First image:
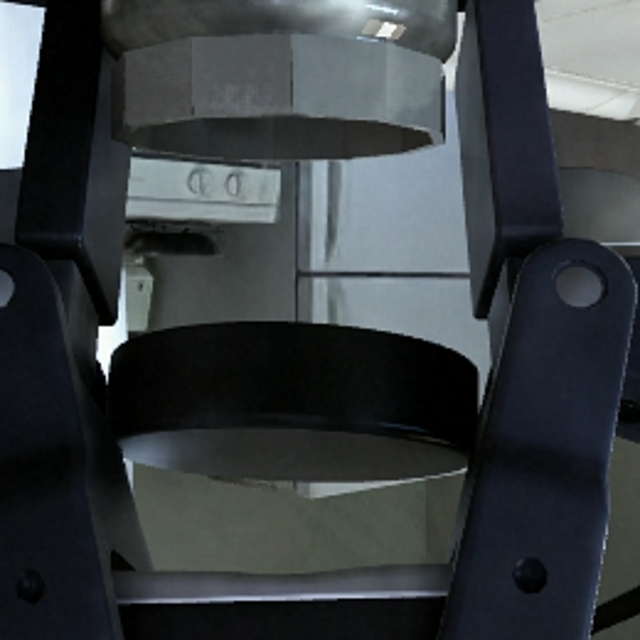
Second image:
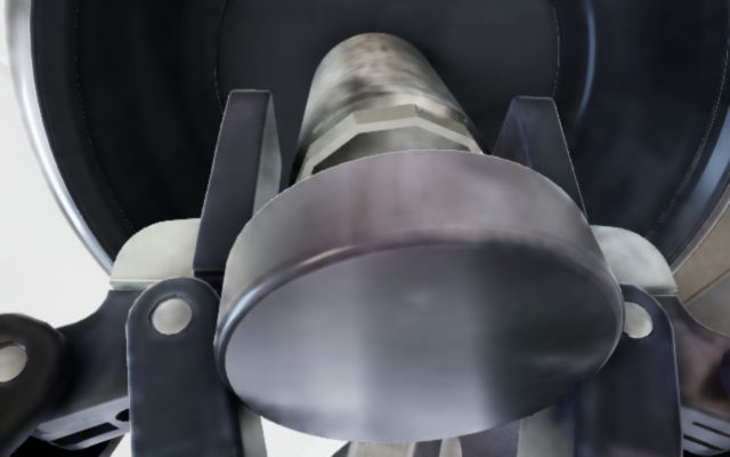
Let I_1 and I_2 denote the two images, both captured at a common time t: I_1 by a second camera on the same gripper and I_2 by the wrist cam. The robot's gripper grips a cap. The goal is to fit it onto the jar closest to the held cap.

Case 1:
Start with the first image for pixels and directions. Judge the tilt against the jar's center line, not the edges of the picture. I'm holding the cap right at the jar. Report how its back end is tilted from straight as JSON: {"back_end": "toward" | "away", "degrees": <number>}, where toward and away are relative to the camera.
{"back_end": "toward", "degrees": 18}
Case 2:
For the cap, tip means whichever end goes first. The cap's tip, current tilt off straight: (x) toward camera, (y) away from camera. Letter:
y
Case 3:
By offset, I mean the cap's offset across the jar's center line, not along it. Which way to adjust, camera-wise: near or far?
Near.
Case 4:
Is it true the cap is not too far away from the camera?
No
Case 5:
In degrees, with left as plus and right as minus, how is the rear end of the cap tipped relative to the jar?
+3°
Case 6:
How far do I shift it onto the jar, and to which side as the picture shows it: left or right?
1.7 mm to the left
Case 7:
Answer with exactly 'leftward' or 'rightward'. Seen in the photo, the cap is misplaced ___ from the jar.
rightward
